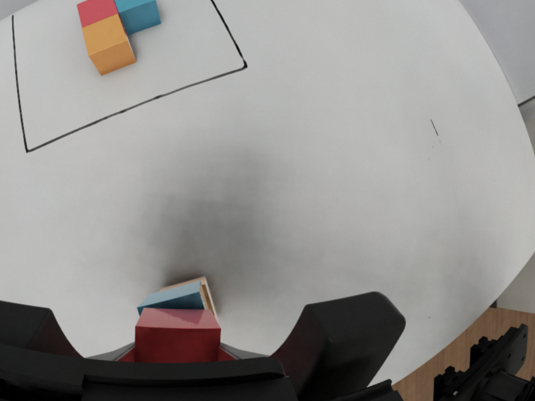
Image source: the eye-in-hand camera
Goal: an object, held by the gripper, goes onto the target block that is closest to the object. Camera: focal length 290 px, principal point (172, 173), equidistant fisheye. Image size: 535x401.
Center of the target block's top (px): (176, 329)
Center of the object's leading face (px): (176, 339)
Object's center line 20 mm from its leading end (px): (176, 351)
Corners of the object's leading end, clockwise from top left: (143, 307), (210, 309), (207, 368), (142, 366)
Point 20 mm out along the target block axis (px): (173, 341)
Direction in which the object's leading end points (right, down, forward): [0.01, 0.23, 0.97]
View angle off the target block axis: 20°
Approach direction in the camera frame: [0.11, 0.19, 0.98]
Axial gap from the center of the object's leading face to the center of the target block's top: 4.0 mm
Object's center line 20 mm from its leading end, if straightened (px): (172, 352)
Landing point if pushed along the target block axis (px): (176, 337)
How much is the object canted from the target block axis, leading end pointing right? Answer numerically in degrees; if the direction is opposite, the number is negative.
-5
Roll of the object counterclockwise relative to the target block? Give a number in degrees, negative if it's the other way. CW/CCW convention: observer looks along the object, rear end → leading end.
-18
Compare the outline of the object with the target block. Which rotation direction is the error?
Clockwise
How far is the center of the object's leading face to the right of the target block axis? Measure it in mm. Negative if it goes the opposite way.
1.3
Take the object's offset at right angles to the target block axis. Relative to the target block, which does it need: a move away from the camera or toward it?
toward
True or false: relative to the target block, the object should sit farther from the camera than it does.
False
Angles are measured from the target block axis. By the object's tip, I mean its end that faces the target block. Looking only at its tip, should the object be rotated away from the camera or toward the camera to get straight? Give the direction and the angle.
Toward the camera, 3°
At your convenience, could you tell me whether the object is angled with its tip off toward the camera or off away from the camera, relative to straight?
Away
